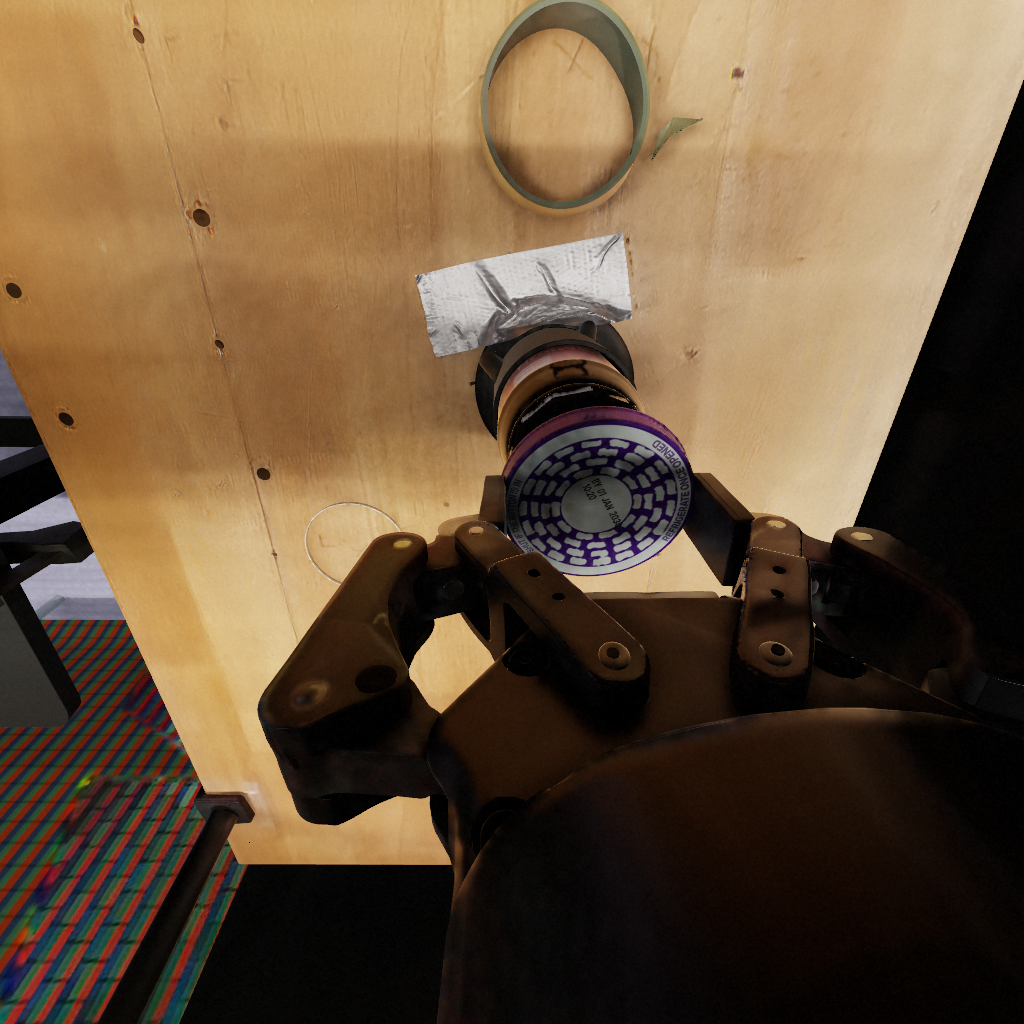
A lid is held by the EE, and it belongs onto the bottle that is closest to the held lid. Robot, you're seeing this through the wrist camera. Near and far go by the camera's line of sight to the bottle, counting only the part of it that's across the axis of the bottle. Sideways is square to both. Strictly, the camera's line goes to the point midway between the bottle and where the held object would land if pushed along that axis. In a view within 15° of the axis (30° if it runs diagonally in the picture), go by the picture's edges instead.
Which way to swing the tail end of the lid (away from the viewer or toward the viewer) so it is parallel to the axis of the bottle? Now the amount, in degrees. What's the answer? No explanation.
Toward, 9°

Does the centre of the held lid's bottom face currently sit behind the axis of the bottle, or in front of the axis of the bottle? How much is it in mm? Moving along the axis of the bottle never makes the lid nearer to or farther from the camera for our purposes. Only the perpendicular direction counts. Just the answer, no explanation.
In front, 1.5 mm

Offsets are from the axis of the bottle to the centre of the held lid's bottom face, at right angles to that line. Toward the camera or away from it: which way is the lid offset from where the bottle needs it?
Toward

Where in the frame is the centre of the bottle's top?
(581, 462)

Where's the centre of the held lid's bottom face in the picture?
(593, 493)

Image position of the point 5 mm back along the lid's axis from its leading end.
(595, 501)

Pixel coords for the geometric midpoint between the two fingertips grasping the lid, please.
(591, 493)

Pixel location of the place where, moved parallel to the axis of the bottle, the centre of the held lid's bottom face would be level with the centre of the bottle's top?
(581, 459)
